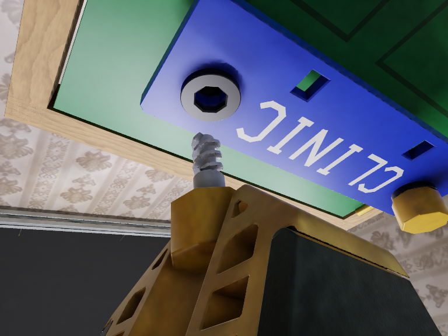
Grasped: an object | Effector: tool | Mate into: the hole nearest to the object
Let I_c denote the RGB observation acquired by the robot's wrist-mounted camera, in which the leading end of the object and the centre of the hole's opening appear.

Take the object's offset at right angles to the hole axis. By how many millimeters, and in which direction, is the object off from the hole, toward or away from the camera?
1.9 mm away from the camera

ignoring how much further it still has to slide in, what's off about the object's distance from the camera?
it's too far

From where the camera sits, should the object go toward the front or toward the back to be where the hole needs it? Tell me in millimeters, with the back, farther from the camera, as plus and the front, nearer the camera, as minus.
-1.9 mm

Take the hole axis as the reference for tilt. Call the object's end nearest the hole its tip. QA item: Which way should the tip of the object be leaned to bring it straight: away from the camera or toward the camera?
The tip should be leaned 2.0° away from the camera.

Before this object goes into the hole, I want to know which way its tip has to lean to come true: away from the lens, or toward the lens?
Away from the lens

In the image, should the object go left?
No

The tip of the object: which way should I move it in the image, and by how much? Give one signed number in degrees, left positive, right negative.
-3.4°

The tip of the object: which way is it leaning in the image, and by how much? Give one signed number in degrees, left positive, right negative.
3.4°
